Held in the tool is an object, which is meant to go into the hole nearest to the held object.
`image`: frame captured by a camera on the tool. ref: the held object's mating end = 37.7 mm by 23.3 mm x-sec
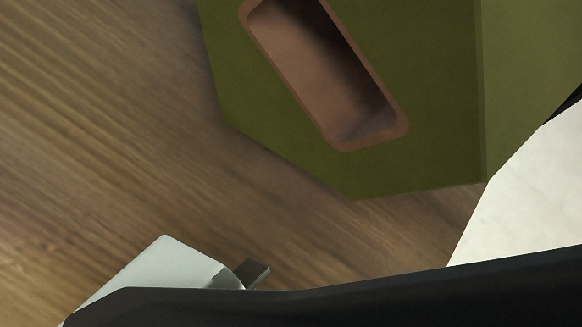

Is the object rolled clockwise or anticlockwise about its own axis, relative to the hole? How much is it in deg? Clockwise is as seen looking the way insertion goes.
Clockwise, 21.5°
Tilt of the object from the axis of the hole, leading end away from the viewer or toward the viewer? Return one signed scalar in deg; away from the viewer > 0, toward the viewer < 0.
-1.3
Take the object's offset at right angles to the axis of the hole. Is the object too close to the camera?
Yes.
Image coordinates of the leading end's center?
[273, 287]
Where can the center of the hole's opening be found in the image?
[317, 67]
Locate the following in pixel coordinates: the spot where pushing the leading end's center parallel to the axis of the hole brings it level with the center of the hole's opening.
[438, 125]
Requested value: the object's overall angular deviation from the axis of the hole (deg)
1.4°
